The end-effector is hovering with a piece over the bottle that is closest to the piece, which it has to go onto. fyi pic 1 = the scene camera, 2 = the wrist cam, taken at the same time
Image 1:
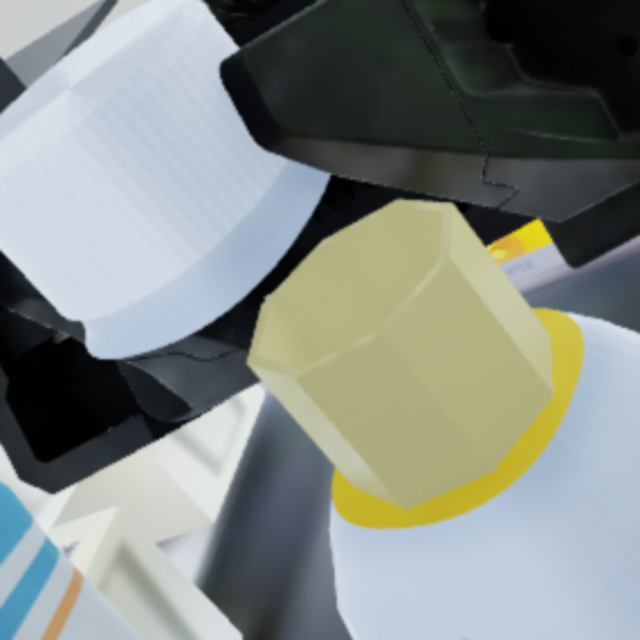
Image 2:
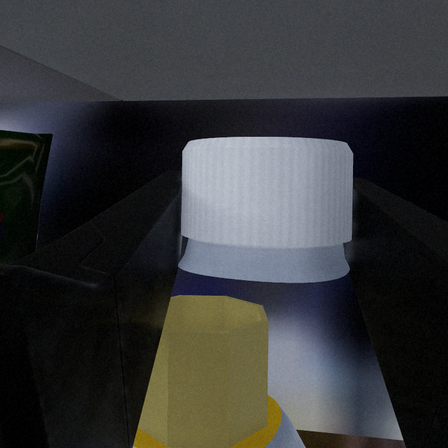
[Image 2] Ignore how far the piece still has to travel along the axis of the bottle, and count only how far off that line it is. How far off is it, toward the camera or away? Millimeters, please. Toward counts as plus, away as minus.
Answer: +2.9 mm

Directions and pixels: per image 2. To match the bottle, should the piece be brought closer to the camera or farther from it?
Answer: Farther

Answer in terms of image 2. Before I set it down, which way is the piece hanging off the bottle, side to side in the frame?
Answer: Right

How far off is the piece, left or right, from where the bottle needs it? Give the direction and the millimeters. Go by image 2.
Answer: 13.7 mm right

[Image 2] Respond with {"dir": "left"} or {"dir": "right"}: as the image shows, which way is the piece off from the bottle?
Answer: {"dir": "right"}
